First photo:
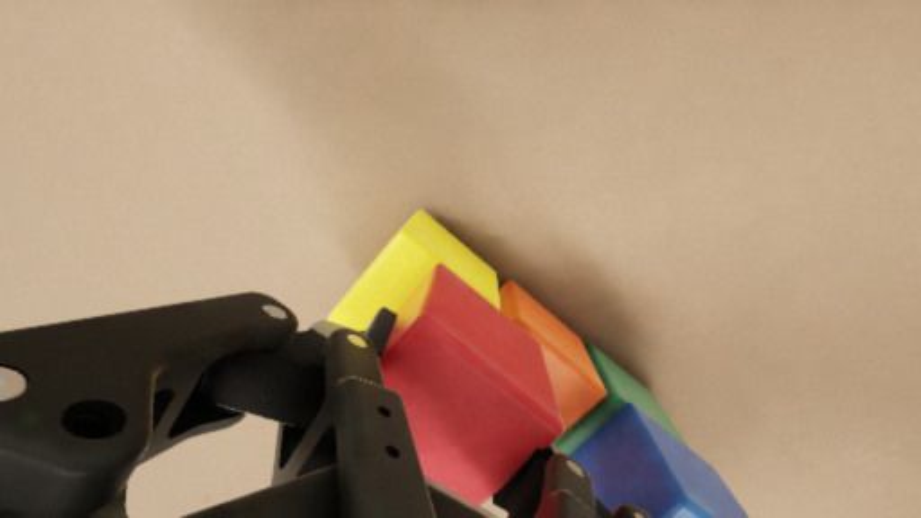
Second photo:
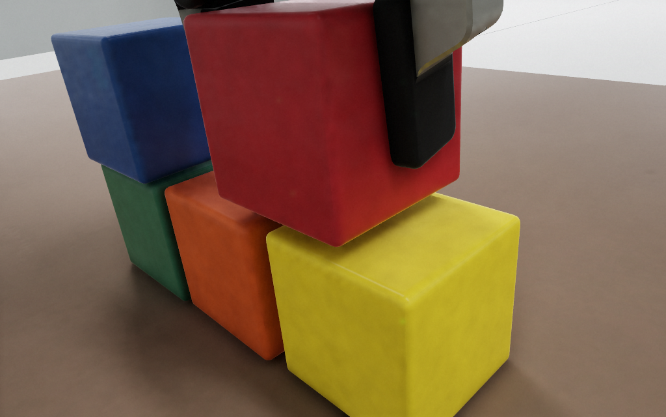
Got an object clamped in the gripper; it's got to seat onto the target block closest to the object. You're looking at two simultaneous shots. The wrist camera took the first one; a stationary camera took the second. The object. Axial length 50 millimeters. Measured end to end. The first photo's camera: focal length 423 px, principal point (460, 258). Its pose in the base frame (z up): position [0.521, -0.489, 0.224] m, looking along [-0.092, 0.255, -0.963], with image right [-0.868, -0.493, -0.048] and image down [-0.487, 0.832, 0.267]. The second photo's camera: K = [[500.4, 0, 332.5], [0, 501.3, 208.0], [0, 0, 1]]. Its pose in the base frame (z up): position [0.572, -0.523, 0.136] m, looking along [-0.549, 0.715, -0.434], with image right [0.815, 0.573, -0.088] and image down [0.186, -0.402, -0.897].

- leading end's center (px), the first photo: (448, 348)
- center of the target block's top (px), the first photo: (412, 316)
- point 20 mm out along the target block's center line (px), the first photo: (402, 339)
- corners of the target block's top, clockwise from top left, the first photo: (402, 228), (502, 311), (421, 395), (324, 320)
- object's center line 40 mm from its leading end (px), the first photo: (438, 414)
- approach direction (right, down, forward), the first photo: [0.05, -0.27, 0.96]
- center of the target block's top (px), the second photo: (390, 223)
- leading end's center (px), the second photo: (338, 189)
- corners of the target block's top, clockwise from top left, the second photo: (262, 232), (382, 174), (523, 214), (405, 303)
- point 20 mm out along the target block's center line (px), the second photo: (387, 153)
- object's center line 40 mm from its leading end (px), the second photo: (324, 43)
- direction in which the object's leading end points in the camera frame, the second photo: [0.09, 0.90, 0.43]
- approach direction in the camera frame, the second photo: [0.09, 0.90, 0.43]
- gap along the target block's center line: 6.2 mm
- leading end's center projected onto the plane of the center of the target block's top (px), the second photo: (339, 209)
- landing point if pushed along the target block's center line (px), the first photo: (449, 340)

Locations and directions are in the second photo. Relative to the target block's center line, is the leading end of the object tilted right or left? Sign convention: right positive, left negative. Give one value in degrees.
0

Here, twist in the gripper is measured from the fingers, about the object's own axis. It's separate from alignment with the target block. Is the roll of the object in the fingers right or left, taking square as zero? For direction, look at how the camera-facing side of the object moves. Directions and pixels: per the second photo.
left

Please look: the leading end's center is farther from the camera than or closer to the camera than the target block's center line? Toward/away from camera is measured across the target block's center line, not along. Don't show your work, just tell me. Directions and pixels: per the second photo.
farther

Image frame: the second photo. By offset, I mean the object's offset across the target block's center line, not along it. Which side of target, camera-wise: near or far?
Far.
